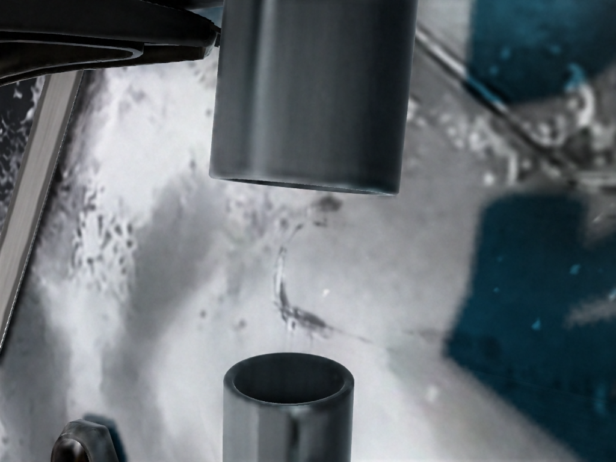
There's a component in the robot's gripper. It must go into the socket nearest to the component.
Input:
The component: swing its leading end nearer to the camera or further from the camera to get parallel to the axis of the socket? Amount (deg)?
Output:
further, 6°
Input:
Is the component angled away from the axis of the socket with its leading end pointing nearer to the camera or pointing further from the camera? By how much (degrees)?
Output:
nearer, 6°
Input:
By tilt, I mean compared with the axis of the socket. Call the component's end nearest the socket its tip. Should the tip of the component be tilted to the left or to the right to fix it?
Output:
The tip should be tilted to the right.
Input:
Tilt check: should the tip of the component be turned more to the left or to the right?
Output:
right
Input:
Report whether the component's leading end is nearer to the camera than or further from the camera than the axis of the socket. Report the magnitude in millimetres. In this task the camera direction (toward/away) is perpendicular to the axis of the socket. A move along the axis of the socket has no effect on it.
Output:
Unclear from this view: probably between 22.0 mm nearer and 2.0 mm further. A closer look or another angle would help.
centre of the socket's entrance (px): [303, 186]
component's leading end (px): [289, 374]
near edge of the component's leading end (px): [287, 402]
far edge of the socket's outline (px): [303, 188]
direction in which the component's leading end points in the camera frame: [0.03, -0.99, -0.15]
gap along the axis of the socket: 27.4 mm
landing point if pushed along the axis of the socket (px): [307, 186]
